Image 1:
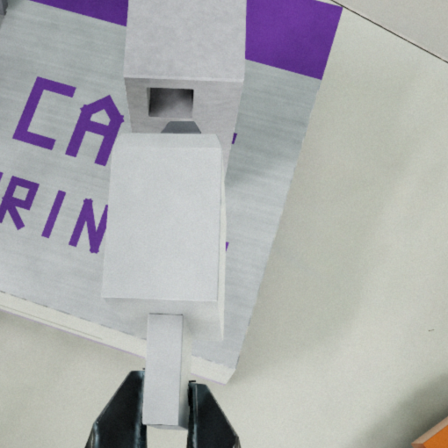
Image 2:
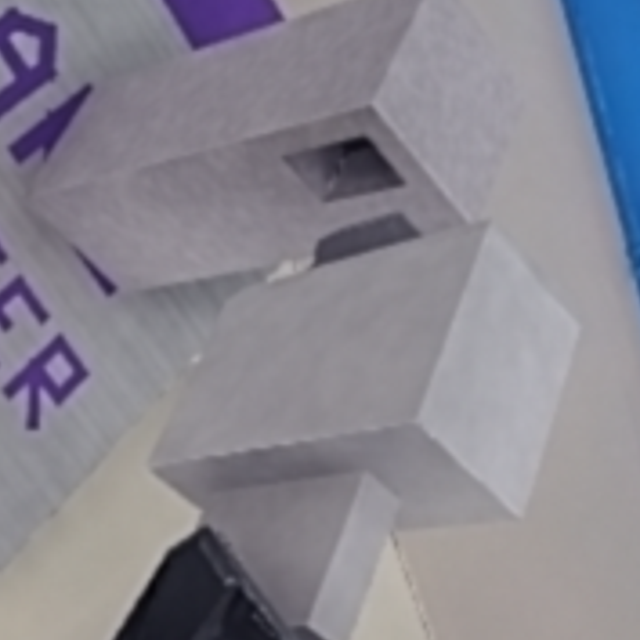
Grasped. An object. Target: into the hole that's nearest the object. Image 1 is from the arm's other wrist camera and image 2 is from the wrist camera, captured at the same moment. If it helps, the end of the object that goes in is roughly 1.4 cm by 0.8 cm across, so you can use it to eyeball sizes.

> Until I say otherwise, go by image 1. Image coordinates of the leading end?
(183, 131)
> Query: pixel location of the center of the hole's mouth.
(170, 103)
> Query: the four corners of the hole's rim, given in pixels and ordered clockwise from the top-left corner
(146, 87), (193, 89), (192, 118), (148, 116)
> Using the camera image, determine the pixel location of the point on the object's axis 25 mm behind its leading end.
(178, 248)
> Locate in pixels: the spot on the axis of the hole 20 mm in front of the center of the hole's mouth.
(165, 189)
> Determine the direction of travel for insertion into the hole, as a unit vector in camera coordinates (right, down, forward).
[0.06, -0.96, 0.29]
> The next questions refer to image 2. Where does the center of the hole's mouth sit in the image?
(343, 170)
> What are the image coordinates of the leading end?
(381, 230)
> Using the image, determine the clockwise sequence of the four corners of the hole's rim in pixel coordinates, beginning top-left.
(280, 156), (366, 134), (408, 185), (322, 204)
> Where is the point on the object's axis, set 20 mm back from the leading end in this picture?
(329, 352)
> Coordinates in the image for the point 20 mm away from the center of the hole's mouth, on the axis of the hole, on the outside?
(289, 282)
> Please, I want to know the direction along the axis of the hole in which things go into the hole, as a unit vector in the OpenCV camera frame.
[0.34, -0.75, 0.56]
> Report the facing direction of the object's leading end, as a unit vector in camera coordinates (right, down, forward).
[0.32, -0.75, 0.57]
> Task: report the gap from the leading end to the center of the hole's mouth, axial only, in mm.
9.9
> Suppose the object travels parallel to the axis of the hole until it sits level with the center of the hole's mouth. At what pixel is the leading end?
(405, 175)
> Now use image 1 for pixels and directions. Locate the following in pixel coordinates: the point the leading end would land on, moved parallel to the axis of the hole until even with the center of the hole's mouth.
(185, 87)
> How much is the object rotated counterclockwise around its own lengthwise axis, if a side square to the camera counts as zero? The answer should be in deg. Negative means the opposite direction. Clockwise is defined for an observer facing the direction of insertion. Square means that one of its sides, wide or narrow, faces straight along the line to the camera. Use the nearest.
+5
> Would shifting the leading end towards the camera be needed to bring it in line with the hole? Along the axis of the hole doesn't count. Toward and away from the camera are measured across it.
No
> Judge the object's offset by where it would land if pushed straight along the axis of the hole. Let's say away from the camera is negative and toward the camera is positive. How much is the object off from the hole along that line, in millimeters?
+8.9 mm
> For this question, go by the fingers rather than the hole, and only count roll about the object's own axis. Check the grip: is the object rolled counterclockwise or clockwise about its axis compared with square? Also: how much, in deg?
5° counterclockwise
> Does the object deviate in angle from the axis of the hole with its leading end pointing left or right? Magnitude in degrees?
0°
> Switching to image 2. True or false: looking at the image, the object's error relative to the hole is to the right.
True
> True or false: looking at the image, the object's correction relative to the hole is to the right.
False
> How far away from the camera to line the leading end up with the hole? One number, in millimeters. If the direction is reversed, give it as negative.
+5.0
